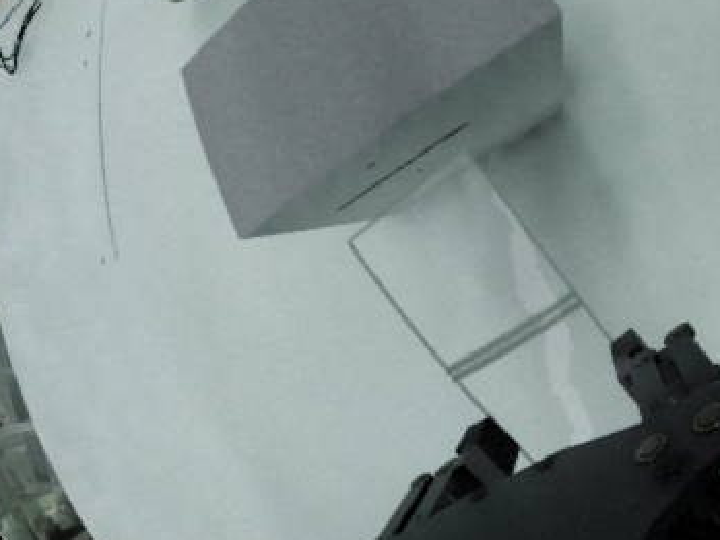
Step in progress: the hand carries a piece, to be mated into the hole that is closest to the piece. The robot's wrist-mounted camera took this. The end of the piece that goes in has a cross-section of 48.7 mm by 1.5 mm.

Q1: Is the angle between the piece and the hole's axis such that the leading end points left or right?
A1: Left
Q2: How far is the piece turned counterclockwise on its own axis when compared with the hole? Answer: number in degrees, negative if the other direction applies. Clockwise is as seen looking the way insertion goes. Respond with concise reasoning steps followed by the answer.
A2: Across its leading end, its midline runs from (346, 241) to (465, 146)
Matched to the hole, that would run from (345, 241) to (465, 146)
So it's rolled about 2° counterclockwise
So: 2
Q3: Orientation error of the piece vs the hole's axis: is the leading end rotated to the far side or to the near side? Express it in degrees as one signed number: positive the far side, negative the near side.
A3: -4
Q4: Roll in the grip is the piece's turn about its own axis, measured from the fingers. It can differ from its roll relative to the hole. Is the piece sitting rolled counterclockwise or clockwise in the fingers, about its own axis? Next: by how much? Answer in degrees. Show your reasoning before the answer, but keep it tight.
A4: Across its leading end, its midline runs from (346, 241) to (465, 146)
Square in the fingers, that would run from (345, 241) to (465, 146)
So it's rolled about 1° counterclockwise
So: 1° counterclockwise
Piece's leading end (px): (401, 197)
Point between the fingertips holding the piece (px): (562, 397)
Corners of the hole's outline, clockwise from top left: (335, 211), (467, 121), (470, 122), (340, 210)
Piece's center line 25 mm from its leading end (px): (452, 264)
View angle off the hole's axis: 76°
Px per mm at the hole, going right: 3.3
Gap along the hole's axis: 7.7 mm
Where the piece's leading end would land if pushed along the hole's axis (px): (389, 175)
